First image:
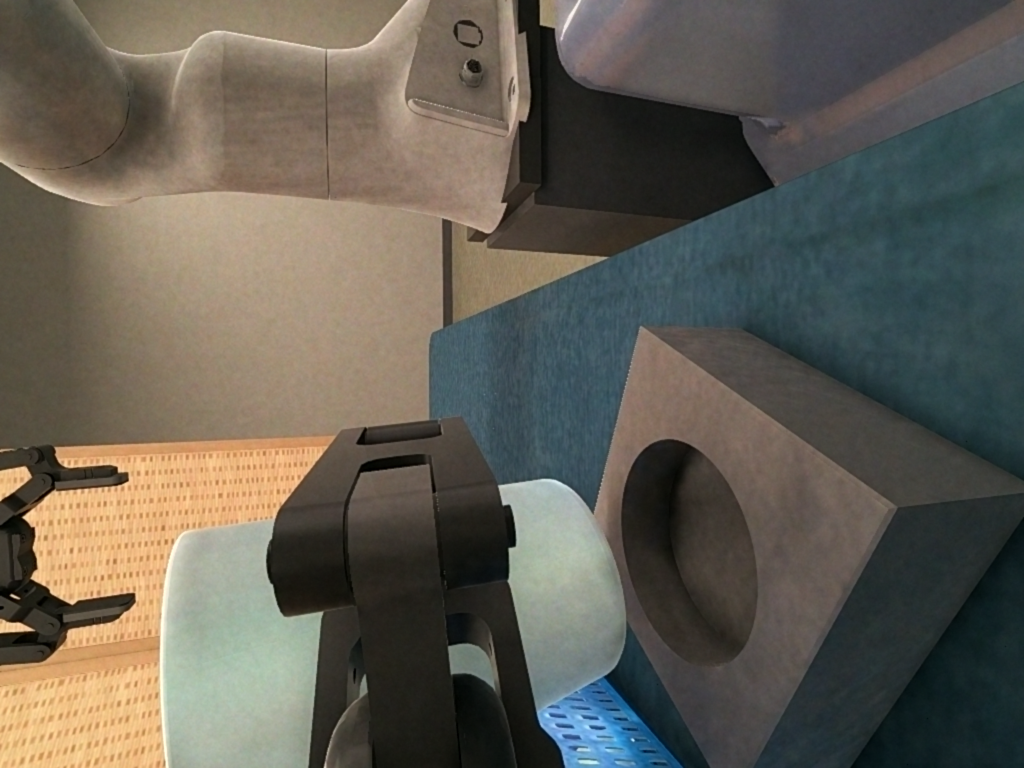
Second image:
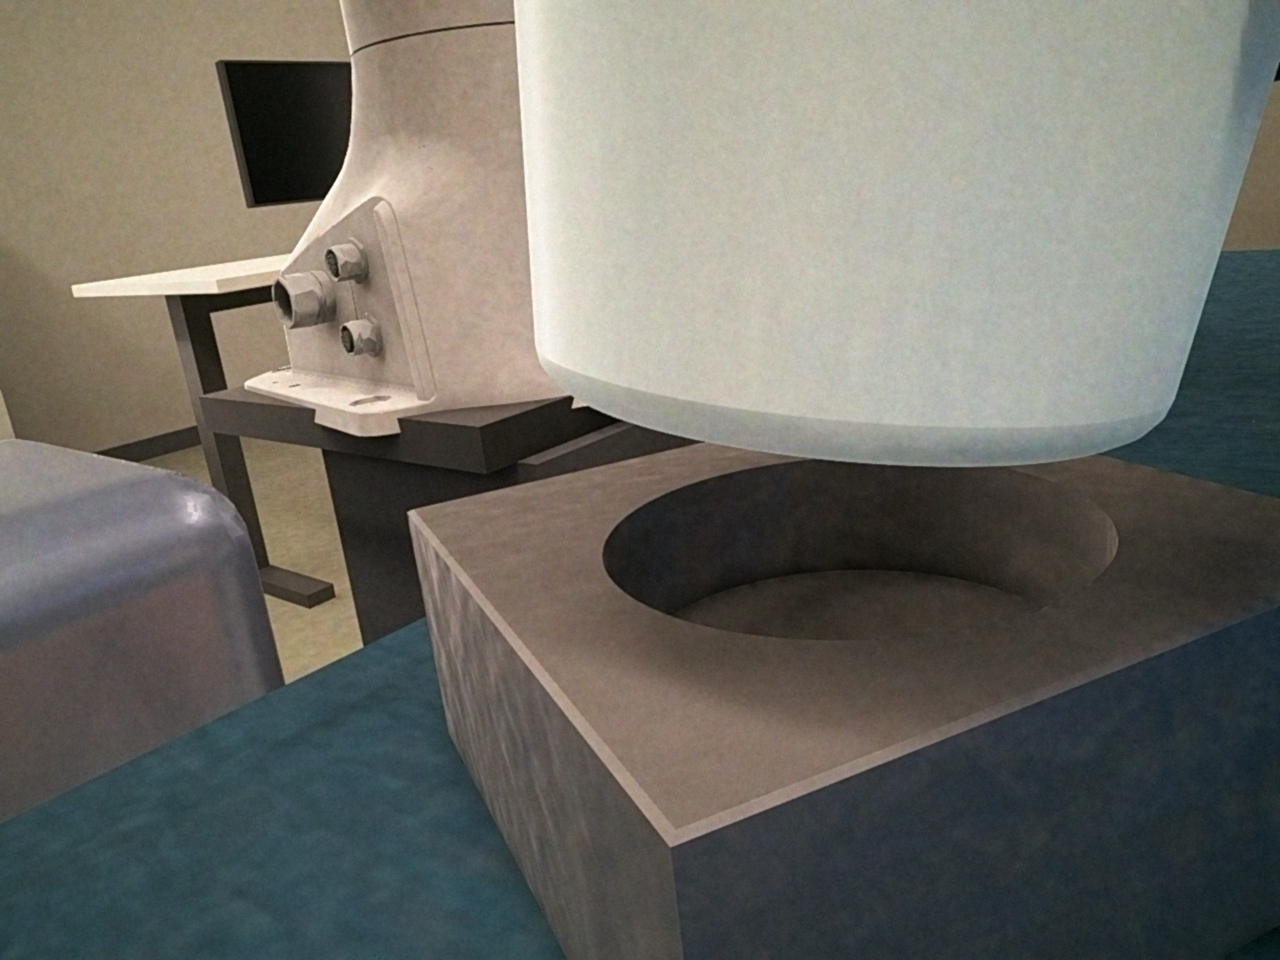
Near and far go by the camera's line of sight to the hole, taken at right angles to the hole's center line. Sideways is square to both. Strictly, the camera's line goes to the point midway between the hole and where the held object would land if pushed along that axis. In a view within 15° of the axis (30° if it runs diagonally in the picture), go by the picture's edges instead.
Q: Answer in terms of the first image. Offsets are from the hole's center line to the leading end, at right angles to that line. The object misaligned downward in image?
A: Yes

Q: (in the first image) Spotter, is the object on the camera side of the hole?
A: No

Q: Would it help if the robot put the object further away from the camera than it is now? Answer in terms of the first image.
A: No

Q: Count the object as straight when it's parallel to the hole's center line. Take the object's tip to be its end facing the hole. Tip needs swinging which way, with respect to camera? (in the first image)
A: Toward the camera.

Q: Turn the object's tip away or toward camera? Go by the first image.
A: toward

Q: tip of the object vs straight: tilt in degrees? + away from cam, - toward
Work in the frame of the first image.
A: +3°

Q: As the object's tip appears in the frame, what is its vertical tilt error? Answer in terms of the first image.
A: Tip tilted up

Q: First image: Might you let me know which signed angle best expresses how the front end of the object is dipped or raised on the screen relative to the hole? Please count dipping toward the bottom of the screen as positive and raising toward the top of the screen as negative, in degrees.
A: -9°
